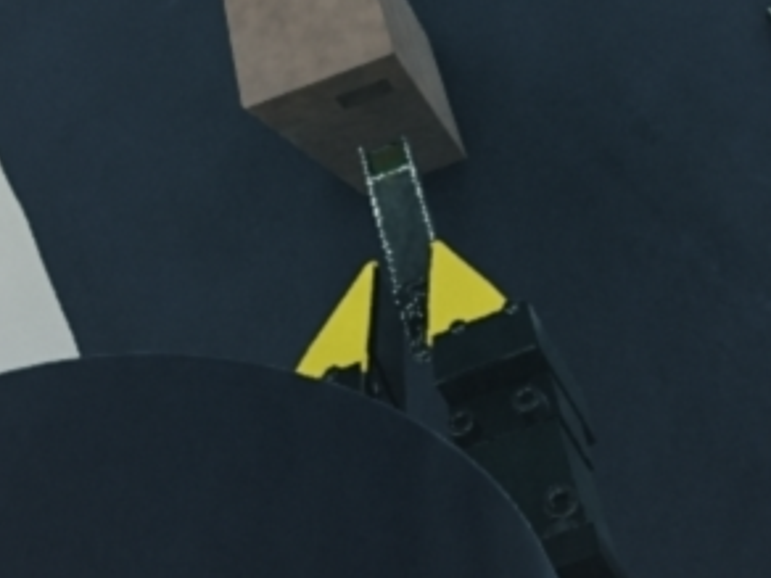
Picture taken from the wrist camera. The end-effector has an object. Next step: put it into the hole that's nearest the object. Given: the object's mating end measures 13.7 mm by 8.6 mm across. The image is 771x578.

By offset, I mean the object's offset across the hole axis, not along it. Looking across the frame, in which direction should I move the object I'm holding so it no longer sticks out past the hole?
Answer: To the left.
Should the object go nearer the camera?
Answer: Yes
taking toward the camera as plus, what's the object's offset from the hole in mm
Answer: -7.9 mm
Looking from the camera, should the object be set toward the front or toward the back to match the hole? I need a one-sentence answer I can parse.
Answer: It should be set toward the front.
